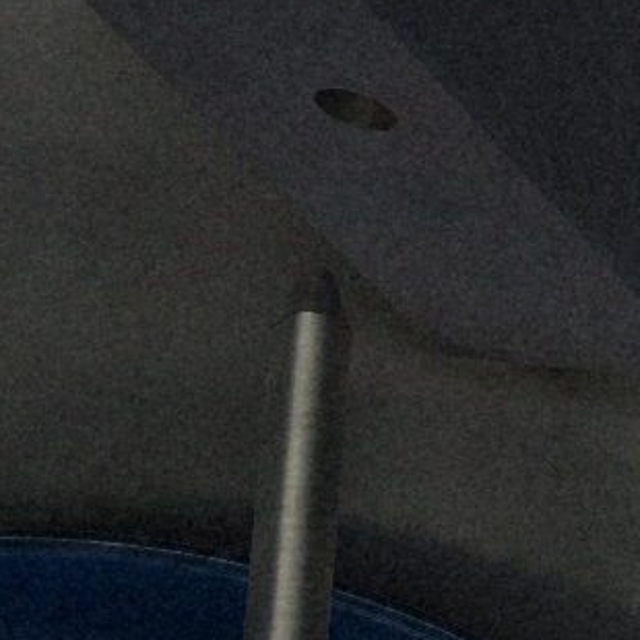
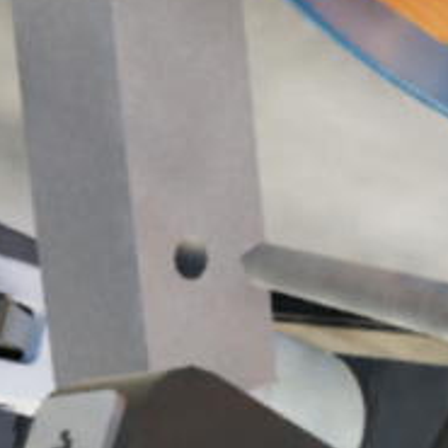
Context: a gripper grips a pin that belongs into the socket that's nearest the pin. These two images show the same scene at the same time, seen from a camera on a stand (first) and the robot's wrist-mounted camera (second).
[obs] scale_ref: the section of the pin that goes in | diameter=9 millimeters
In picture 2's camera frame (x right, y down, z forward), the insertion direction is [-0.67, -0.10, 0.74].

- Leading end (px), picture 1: [317, 273]
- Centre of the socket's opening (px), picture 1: [355, 109]
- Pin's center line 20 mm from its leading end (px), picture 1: [303, 429]
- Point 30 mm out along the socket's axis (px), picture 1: [273, 349]
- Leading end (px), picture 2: [246, 260]
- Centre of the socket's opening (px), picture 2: [191, 258]
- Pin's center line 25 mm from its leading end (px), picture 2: [305, 274]
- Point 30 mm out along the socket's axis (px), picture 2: [286, 261]
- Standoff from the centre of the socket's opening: 20.3 mm
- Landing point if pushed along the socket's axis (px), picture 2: [183, 258]
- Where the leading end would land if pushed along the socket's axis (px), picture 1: [372, 112]

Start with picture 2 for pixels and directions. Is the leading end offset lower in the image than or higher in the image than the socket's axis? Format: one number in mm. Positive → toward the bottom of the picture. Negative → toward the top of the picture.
0.1

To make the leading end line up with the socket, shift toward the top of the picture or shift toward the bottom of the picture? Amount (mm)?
0.1 mm up

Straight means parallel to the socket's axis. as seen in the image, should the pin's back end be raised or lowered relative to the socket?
it should be raised.

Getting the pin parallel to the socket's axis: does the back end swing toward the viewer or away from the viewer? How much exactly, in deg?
16.1° away

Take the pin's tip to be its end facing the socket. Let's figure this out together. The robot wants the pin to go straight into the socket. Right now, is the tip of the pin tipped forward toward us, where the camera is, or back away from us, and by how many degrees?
Back away from us, 16.1 degrees.

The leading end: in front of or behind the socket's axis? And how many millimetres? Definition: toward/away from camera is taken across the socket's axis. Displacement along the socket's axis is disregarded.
2.1 mm in front

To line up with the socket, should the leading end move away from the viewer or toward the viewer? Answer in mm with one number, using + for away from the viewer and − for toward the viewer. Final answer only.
2.1
